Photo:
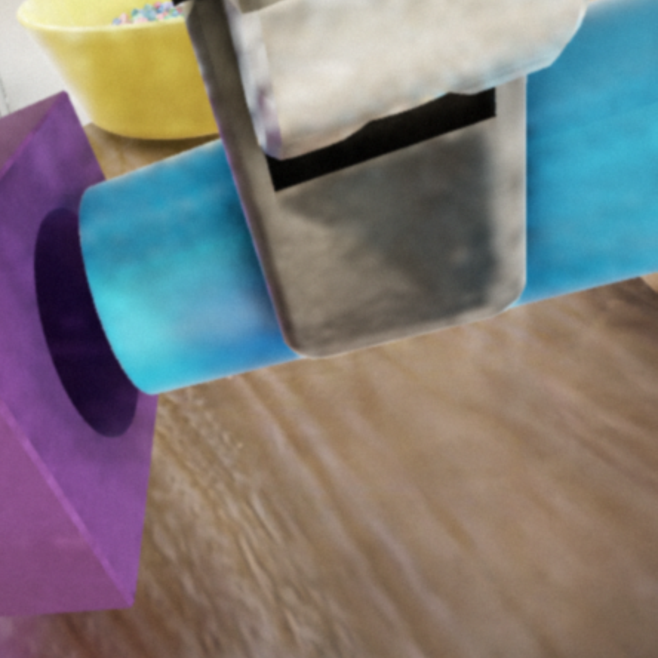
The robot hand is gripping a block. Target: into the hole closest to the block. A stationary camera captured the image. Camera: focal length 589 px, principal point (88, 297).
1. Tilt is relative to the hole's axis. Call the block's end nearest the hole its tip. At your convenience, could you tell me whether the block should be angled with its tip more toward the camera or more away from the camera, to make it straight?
Away
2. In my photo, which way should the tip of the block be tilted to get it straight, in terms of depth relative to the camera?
Away from the camera
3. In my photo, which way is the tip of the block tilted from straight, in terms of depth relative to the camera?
Toward the camera
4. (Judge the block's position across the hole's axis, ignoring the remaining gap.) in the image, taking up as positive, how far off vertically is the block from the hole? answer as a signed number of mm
+3 mm
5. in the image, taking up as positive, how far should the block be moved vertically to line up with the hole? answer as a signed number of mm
-3 mm
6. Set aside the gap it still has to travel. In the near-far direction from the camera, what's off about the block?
It's too far from the camera.
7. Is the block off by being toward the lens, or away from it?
Away from the lens, 2 mm.
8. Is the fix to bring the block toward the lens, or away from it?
Toward the lens, 2 mm.
